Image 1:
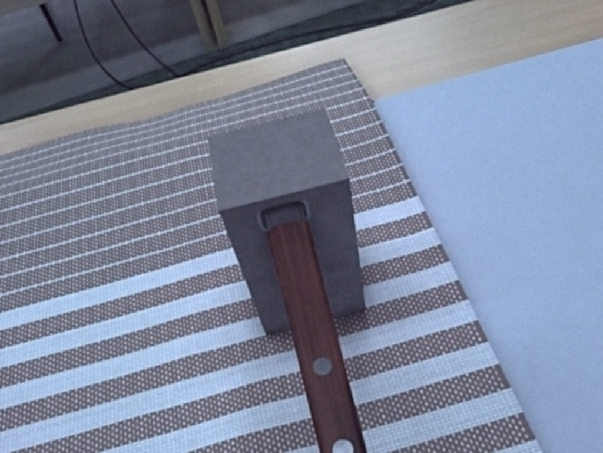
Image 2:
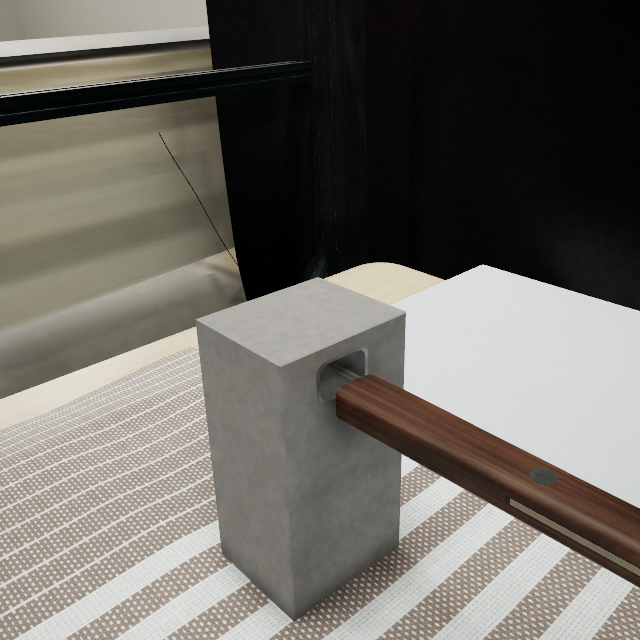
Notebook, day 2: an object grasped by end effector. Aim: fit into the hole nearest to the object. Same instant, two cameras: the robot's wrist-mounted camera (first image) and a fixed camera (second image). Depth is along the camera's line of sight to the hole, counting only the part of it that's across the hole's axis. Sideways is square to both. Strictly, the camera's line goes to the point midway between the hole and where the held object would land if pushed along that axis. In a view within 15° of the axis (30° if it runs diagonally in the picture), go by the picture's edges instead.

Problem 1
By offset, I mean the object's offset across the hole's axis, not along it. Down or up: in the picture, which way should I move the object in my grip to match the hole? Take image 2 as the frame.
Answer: up
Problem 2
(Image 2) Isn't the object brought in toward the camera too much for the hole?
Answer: No
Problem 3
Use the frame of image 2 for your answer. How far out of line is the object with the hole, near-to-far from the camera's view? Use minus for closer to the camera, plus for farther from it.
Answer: +3.6 mm
